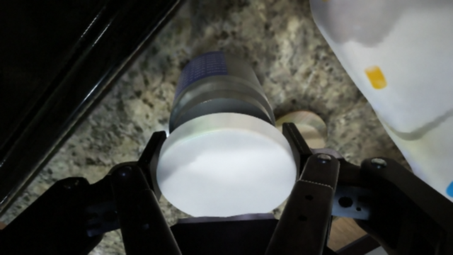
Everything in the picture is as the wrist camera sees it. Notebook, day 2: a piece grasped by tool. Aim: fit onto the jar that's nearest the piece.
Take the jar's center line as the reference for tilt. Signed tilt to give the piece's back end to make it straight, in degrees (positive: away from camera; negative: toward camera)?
-7.8°

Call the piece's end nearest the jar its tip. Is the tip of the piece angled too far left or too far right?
Too far right

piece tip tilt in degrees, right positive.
3.2

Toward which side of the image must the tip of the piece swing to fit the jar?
Left
